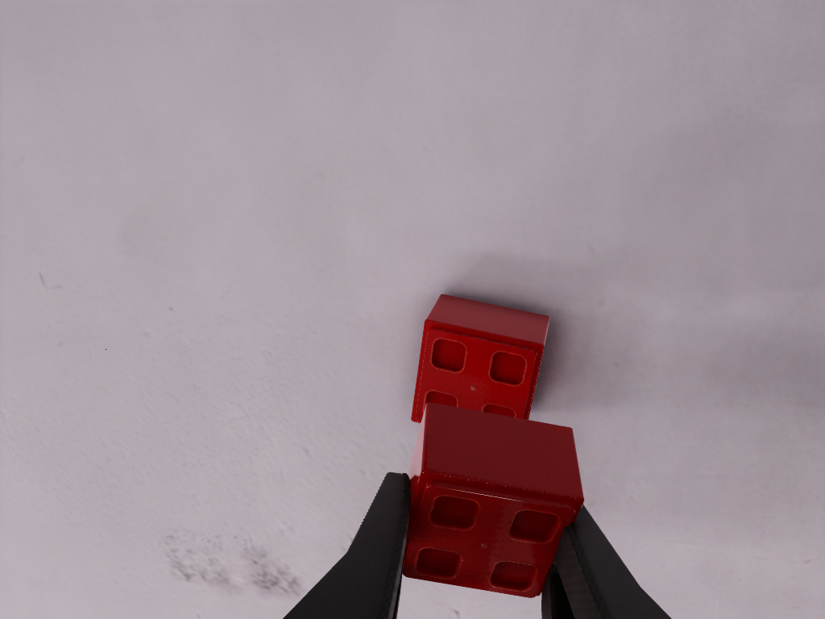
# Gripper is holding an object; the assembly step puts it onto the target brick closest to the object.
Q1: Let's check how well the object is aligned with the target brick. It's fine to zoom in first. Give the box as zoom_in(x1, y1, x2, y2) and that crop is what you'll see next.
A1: zoom_in(380, 260, 720, 600)
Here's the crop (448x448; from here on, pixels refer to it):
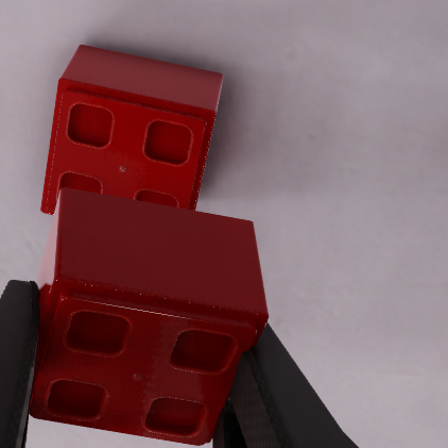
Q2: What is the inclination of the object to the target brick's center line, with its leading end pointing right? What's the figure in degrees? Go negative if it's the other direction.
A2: -12
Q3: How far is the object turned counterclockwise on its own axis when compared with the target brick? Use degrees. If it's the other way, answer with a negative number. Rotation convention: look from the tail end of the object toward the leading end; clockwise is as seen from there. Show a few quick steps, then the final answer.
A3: Across its leading end, its midline runs from [43, 255] to [226, 287]
Matched to the target brick, that would run from [42, 261] to [228, 281]
So it's rolled about 5° clockwise
So: -5
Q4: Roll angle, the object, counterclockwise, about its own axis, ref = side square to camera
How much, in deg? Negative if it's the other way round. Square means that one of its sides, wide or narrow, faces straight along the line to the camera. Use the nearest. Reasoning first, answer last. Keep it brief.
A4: Across its leading end, its midline runs from [43, 255] to [226, 287]
Square to the camera, that would run from [41, 271] to [230, 271]
So it's rolled about 14° clockwise
So: -14
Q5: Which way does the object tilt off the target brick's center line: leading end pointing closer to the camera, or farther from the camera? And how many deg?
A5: 10° closer
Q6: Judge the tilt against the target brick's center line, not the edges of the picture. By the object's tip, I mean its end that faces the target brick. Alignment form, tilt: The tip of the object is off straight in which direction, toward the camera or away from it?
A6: The tip is off straight by 10° toward the camera.
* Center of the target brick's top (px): [122, 168]
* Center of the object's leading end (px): [135, 271]
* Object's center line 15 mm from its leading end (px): [136, 344]
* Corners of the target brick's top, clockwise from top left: [61, 88], [208, 120], [181, 246], [44, 213]
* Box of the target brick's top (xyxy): [44, 88, 208, 246]
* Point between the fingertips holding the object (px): [128, 321]
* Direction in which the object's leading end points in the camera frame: [0.06, -0.56, 0.82]
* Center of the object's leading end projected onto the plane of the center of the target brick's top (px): [161, 177]
